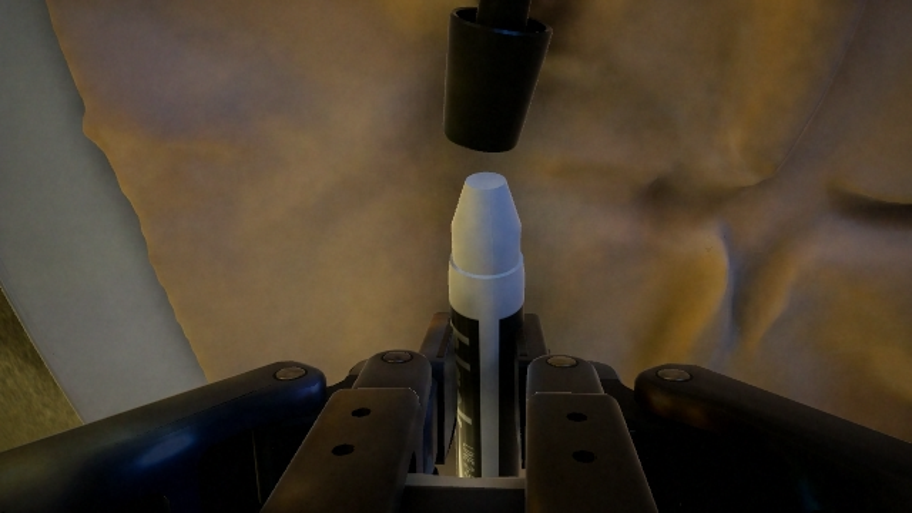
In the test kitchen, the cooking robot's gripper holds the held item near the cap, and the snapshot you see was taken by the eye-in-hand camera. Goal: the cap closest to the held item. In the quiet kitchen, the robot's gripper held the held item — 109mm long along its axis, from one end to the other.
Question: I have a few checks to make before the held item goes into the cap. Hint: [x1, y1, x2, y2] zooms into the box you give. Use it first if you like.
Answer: [390, 90, 670, 370]
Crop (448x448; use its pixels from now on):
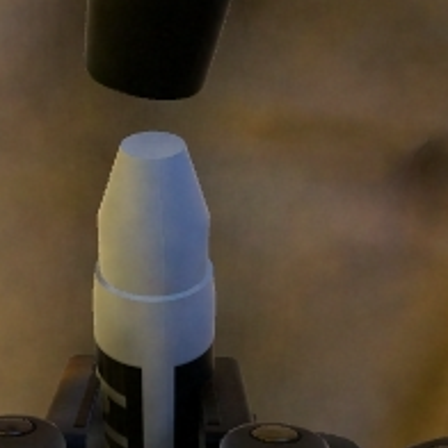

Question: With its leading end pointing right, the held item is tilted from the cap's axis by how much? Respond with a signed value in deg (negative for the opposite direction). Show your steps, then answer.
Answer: Leading end at (152, 144)
50 mm back along its center line: (155, 442)
If it were straight, that would be at (95, 435)
The difference has a component of 59.7 px right
At about 6.53 px/mm, that's 59.7 / 6.53 = 9.1 mm
Its tail end leans asin(9.1 / 50) = 10° that way, so its leading end points left
Final answer: -10

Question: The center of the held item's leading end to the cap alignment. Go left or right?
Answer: left

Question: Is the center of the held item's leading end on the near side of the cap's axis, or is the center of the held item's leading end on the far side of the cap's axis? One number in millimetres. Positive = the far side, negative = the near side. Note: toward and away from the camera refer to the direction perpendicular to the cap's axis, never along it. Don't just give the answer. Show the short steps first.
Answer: Leading end at (152, 144), cap at (144, 74)
Gap along the axis ≈ 4.9 mm
Pushed straight in, it lands at (159, 108)
Its miss has a component of 29.8 px to the near side
Scale that way ≈ 3.05 px/mm
Offset = 29.8 / 3.05 = 9.8 mm
Final answer: -9.8

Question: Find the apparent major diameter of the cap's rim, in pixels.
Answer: 114 px

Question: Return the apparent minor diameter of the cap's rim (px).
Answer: 41 px

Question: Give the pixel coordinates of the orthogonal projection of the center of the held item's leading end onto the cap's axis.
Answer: (138, 109)
